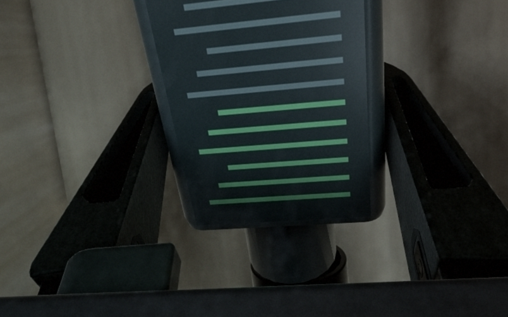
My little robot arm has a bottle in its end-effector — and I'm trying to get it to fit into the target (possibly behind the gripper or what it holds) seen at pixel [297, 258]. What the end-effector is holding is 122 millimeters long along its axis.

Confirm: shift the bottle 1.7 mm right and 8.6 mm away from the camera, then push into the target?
No. Tilt the bottle's rear end 15° away from the camera, pivoting on its leading end. Then make that move, and guide it straight in.
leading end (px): [292, 251]
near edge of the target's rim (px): [300, 281]
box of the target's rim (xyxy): [255, 240, 340, 281]
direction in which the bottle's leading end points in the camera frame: [0.13, 0.90, 0.42]
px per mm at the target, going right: 2.7
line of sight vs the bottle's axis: 49°
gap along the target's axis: 7.7 mm
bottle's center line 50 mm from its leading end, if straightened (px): [277, 112]
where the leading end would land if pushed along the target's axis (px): [294, 271]
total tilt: 15°
